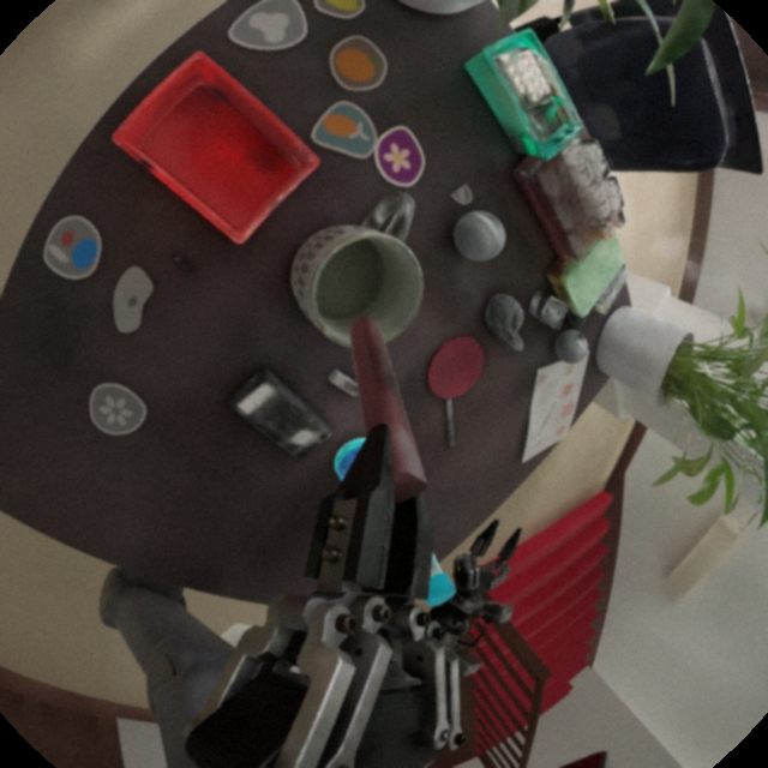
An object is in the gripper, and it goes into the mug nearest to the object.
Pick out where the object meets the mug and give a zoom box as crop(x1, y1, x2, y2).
crop(170, 150, 490, 470)
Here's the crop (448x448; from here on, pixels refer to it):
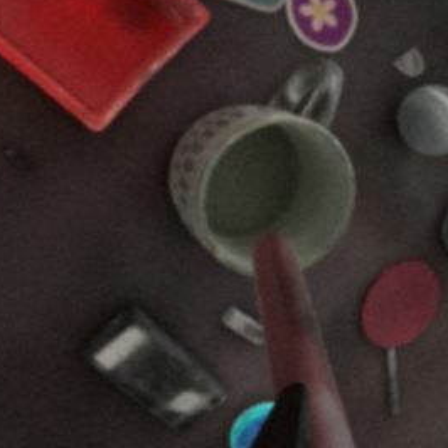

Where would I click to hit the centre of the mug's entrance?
[280, 200]

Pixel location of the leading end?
[272, 250]

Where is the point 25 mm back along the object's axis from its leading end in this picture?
[279, 282]

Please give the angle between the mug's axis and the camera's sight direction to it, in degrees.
26

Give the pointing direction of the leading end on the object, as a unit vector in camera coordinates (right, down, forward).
[-0.16, -0.61, 0.77]

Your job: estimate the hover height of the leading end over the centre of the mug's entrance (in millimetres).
65

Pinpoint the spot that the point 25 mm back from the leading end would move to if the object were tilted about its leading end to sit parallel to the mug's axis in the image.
[296, 271]

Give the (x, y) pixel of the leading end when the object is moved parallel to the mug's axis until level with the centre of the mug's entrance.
[229, 212]

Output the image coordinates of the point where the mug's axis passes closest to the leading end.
[335, 235]

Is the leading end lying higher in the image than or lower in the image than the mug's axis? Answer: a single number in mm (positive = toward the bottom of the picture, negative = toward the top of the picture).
3

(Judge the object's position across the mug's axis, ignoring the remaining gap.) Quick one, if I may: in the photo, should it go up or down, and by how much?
Up, 3 mm

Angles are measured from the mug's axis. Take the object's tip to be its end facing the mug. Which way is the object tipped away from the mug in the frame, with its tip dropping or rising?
rising

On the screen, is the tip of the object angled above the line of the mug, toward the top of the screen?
Yes

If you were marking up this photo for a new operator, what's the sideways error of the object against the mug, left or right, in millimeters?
Left, 30 mm

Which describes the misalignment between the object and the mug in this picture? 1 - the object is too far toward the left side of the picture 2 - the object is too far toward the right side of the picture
1

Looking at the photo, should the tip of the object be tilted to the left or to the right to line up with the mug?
To the left.

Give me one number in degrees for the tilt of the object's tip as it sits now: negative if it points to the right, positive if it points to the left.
-14°

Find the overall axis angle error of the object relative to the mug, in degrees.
17
